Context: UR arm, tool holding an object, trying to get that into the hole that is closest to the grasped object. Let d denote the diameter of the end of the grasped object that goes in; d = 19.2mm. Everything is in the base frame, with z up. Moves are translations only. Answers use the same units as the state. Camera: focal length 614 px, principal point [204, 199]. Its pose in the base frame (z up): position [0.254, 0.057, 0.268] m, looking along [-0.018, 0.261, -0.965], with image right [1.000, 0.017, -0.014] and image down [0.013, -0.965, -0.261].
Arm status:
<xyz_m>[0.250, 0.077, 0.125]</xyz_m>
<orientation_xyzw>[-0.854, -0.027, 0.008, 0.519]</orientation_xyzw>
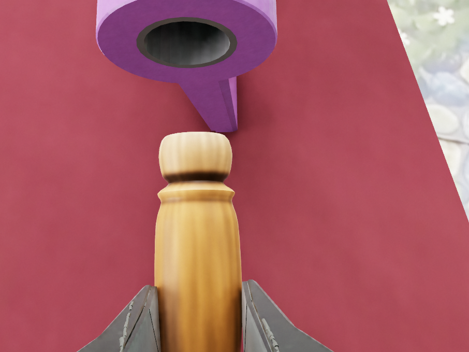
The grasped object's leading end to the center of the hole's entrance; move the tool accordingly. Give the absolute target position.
[0.247, 0.107, 0.117]

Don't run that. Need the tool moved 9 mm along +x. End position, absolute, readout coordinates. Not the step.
[0.259, 0.077, 0.125]
